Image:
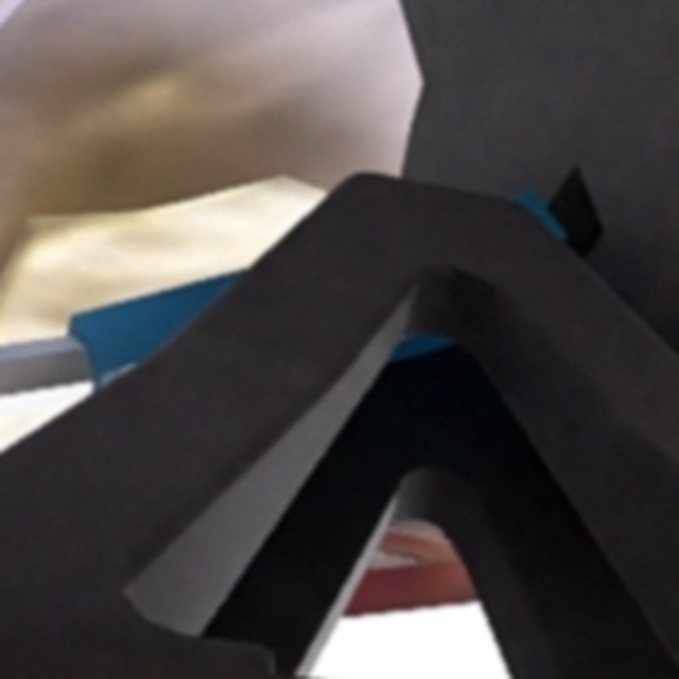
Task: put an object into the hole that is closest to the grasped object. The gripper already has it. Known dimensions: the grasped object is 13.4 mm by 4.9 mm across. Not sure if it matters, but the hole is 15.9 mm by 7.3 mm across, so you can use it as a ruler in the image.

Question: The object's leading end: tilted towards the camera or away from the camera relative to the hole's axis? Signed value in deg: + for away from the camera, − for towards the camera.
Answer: 12.8

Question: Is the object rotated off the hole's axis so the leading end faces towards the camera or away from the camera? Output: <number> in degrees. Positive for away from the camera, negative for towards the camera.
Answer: 12.8

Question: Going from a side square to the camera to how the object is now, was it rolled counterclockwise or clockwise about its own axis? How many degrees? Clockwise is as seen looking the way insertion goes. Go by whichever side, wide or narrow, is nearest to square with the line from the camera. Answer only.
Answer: Counterclockwise, 31.0°

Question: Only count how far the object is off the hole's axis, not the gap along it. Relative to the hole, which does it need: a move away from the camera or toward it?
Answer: away

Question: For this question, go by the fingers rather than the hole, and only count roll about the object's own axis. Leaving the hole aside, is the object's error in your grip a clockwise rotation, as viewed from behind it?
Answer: Yes

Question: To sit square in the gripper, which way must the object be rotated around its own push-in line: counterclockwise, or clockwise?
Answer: It must be rotated counterclockwise, by 13.2 degrees.

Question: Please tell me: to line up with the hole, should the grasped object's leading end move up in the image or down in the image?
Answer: Up

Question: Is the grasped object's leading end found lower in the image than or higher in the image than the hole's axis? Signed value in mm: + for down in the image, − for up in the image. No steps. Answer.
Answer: 0.6
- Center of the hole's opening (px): [548, 257]
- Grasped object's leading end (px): [525, 264]
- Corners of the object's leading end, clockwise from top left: [546, 187], [579, 233], [505, 337], [475, 292]
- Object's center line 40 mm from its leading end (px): [75, 369]
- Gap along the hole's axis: 3.3 mm
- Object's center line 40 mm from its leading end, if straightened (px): [25, 241]
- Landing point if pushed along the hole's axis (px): [559, 265]
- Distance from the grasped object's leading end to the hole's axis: 2.0 mm
